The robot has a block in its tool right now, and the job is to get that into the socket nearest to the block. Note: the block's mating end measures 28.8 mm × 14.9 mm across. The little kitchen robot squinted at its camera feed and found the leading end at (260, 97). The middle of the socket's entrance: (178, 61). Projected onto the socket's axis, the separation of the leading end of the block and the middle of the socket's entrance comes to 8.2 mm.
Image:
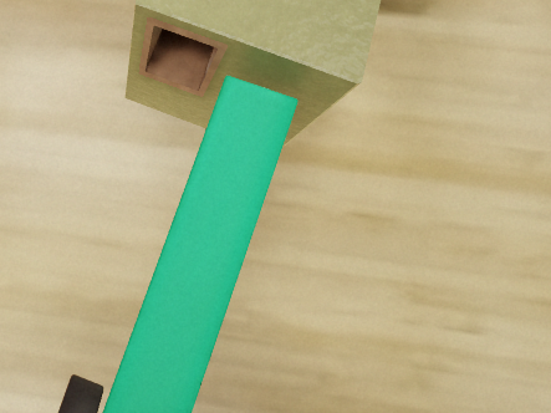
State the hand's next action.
Tilt the block's rear end 14° toward the viewer, pivoting on its leading end. Twist it 10° clockwise, as seen from its rear end. Move the block 21.0 mm to the left and 14.4 mm away from the viewer. Then guide it straight in.
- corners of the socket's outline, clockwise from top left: (153, 25), (218, 48), (198, 91), (145, 71)
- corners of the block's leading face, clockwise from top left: (225, 73), (299, 99), (289, 117), (230, 96)
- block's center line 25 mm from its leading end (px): (221, 206)
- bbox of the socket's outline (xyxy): [145, 25, 218, 91]
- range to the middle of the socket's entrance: 14.6 cm
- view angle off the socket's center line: 67°
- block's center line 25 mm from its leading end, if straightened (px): (227, 206)
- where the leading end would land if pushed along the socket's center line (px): (270, 65)
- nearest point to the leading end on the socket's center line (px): (167, 89)
